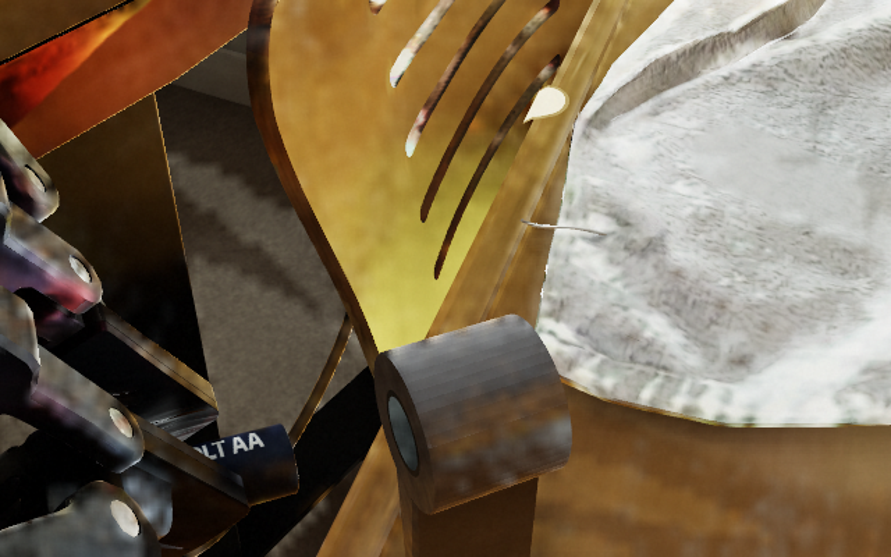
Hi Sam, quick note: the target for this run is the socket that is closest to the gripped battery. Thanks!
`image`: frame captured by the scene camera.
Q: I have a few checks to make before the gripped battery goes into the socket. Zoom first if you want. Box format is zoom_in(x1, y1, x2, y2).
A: zoom_in(230, 290, 490, 550)
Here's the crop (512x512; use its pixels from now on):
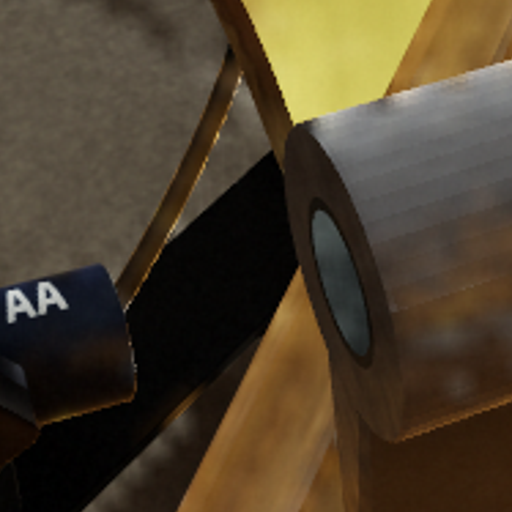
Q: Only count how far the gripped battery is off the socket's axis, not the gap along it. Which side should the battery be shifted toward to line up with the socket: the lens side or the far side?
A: the lens side
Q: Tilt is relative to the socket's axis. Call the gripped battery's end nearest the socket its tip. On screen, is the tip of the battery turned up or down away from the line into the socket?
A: down
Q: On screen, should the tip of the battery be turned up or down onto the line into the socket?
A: up
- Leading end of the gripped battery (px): (119, 329)
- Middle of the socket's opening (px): (340, 282)
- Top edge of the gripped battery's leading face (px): (103, 261)
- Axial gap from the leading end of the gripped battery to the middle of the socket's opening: 22.0 mm
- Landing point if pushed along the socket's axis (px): (323, 264)
